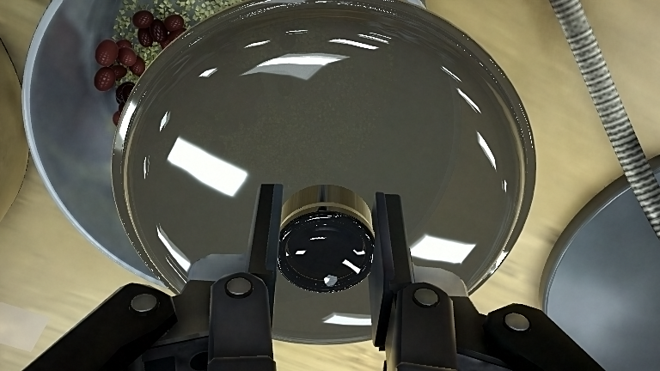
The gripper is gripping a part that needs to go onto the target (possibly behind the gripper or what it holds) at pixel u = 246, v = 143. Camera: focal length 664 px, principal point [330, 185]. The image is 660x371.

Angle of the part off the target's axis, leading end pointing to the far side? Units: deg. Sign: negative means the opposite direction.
-1
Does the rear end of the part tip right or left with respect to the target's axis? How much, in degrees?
left, 1°
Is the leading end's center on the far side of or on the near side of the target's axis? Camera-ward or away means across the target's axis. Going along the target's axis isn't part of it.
far side
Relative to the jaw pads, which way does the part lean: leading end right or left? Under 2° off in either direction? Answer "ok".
ok
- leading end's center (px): [324, 193]
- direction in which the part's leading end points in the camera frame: [-0.01, -0.55, 0.83]
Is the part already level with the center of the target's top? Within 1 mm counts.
no
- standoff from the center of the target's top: 0.5 cm
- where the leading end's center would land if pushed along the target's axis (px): [324, 184]
